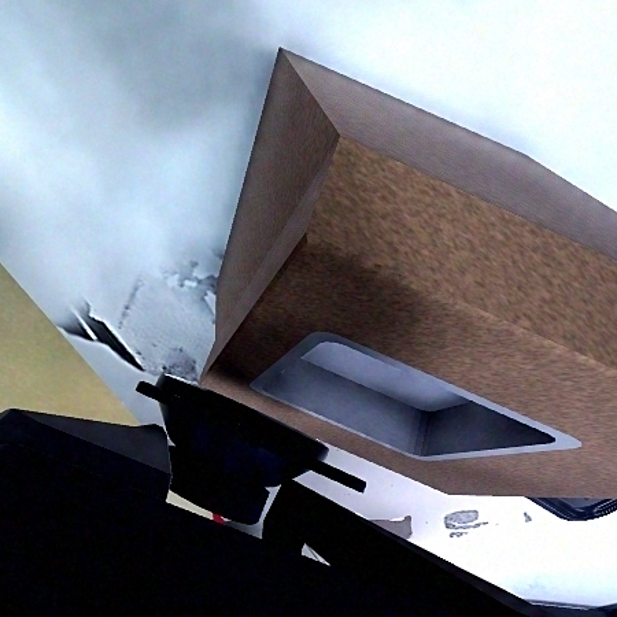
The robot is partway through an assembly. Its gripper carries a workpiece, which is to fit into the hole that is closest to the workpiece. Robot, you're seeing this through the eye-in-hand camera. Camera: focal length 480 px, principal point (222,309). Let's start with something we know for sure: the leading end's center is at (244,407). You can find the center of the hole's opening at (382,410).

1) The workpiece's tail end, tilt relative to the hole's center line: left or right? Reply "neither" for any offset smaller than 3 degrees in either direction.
left

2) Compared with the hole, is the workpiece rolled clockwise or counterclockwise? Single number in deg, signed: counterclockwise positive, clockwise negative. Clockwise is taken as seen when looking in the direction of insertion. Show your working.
Across its leading end, its midline runs from (162,369) to (324,443)
Matched to the hole, that would run from (162,369) to (325,443)
So it's rolled about 1° clockwise
Answer: -1

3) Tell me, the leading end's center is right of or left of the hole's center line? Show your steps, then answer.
Leading end at (244,407), hole at (382,410)
Gap along the axis ≈ 11.4 mm
Pushed straight in, it lands at (258,367)
Its miss has a component of 130.6 px left
Scale that way ≈ 3.91 px/mm
Offset = 130.6 / 3.91 = 33.4 mm
Answer: left

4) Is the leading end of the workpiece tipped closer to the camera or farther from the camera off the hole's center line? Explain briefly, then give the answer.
If it were straight, the workpiece would be seen about 77° from end-on
It's seen about 88° from end-on
Its tail end leans 88 - 77 = 11° farther from the camera, so its leading end points closer to the camera
Answer: closer
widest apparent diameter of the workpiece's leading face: 184 px
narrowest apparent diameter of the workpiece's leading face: 8 px
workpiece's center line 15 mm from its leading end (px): (221,462)
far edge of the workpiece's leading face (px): (253,414)
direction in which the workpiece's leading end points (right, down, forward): [0.40, -0.89, 0.20]
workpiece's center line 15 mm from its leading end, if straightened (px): (224,463)
